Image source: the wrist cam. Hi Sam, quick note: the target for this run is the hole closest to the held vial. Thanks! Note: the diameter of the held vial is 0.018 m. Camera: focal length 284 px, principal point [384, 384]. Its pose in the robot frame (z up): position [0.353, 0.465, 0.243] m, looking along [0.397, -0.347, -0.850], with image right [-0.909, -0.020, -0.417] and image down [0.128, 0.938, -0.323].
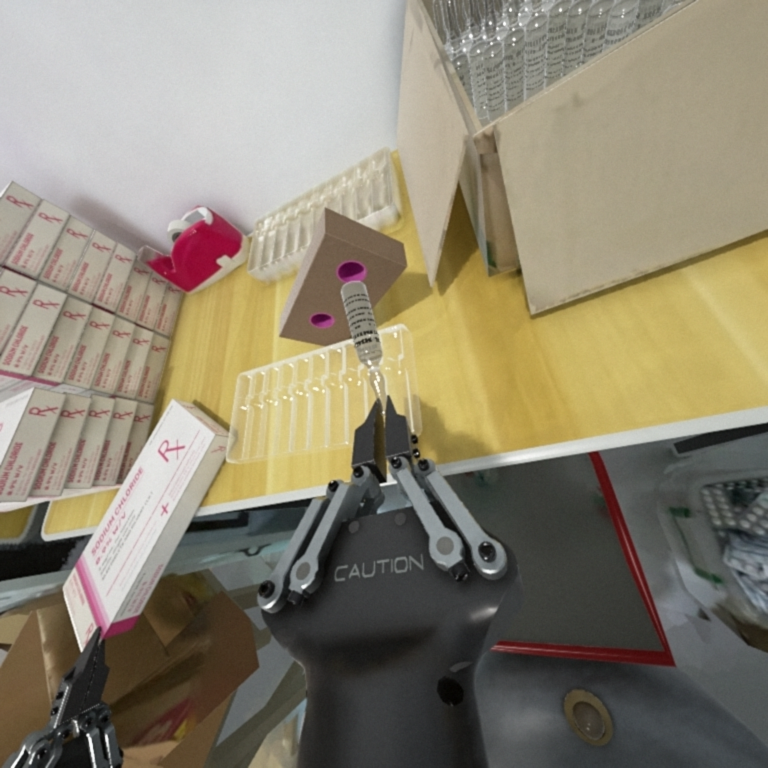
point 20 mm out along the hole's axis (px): [353, 295]
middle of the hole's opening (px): [351, 272]
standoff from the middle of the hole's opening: 8 mm
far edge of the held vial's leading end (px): [352, 293]
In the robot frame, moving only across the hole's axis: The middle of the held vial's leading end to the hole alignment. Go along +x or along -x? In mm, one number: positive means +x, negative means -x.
-3
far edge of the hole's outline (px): [352, 282]
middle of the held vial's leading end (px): [352, 287]
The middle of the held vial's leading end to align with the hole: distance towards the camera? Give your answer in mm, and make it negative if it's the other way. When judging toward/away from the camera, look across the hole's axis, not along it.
6
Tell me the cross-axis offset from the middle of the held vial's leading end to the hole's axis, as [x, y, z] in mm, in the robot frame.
[-2.8, -0.4, 5.4]
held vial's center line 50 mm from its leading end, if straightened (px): [356, 348]
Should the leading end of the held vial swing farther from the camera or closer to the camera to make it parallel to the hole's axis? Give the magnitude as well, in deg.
farther, 13°
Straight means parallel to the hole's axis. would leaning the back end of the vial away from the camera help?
no
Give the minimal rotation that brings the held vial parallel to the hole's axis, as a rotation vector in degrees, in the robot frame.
[16, 2, -3]
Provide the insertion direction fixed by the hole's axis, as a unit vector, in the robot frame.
[0.13, -0.99, 0.00]
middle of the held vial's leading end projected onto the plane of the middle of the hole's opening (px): [352, 279]
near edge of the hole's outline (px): [351, 261]
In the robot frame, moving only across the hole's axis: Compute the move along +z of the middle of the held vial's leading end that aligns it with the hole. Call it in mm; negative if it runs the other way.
5
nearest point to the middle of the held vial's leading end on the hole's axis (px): [352, 281]
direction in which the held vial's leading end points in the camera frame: [-0.25, -0.95, 0.17]
